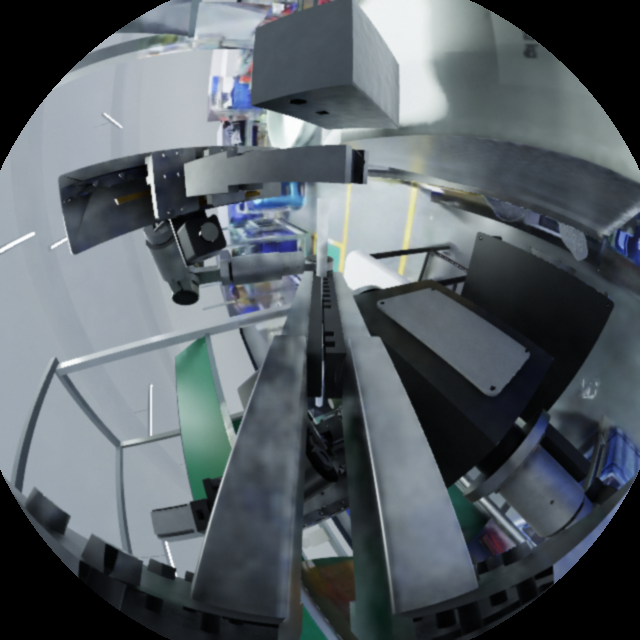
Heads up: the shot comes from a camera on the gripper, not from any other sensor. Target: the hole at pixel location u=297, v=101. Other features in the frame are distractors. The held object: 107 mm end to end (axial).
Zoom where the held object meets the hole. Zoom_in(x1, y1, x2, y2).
zoom_in(190, 60, 470, 340)
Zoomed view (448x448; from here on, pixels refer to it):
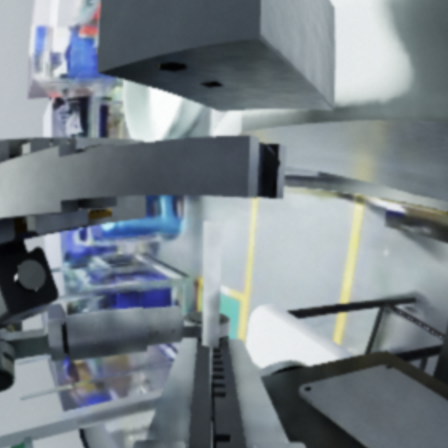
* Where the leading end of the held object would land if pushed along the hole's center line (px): (216, 66)
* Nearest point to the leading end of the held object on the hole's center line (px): (170, 221)
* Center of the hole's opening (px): (172, 66)
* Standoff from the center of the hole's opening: 35 mm
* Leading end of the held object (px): (213, 221)
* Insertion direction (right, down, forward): [0.02, -0.85, -0.53]

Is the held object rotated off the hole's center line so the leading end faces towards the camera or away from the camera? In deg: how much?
2° towards
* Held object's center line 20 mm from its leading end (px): (211, 309)
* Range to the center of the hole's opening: 9.0 cm
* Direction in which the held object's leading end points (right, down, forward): [0.01, -0.83, -0.56]
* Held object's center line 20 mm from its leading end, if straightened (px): (210, 310)
